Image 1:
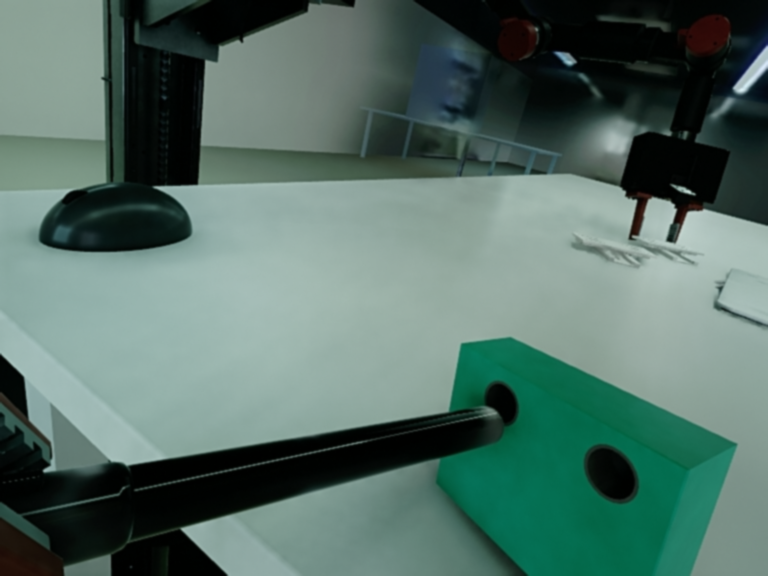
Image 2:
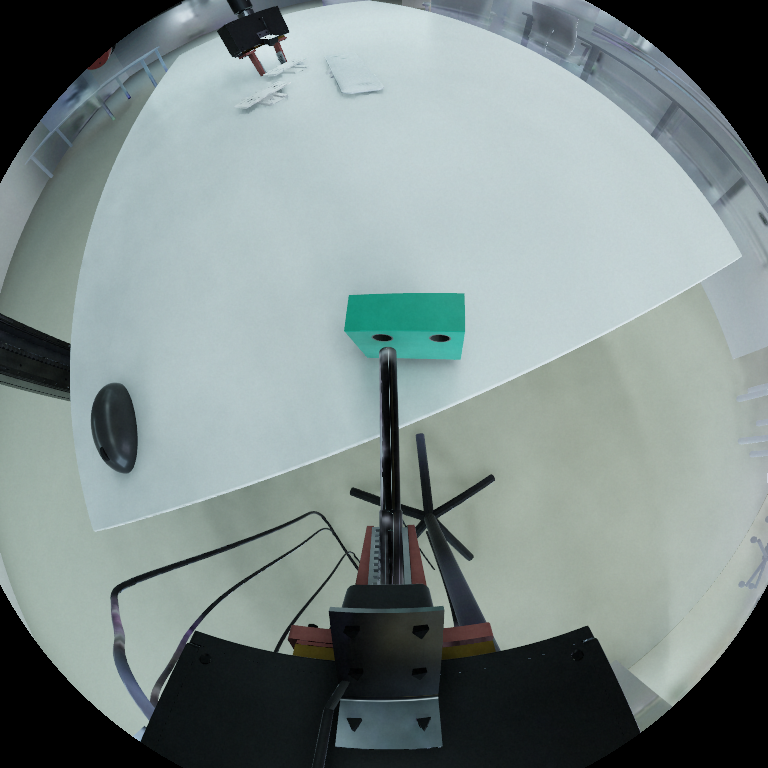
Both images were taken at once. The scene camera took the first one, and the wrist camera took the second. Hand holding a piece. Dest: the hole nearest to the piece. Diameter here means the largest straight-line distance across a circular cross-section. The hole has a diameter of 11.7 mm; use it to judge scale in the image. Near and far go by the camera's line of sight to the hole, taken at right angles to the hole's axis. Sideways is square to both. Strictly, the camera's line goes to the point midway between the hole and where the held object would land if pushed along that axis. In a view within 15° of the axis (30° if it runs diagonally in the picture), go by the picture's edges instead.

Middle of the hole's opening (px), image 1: (500, 403)
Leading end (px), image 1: (490, 424)
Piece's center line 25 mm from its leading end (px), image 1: (434, 436)
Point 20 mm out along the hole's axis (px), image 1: (451, 415)
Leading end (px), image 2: (387, 349)
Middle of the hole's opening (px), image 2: (382, 337)
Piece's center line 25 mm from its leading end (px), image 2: (388, 387)
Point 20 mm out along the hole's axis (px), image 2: (379, 368)
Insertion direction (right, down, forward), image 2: [0.08, -0.98, 0.19]
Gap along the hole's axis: 6.4 mm
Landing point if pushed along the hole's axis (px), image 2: (388, 340)
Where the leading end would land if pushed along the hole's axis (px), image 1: (505, 420)

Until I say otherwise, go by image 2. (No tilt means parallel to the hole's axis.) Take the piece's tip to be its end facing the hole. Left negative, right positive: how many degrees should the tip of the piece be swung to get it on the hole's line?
4.9°

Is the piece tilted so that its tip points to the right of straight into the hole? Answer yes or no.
no

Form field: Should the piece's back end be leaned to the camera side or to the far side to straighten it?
The back end should be leaned 9.5° to the far side.

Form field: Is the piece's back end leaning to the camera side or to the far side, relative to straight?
The back end leans 9.5° to the camera side.

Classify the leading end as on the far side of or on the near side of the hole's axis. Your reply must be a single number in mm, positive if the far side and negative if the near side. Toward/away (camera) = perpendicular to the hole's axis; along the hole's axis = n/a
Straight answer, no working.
+3.4

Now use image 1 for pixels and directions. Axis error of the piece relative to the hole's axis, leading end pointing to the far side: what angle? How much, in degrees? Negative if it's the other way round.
+10.5
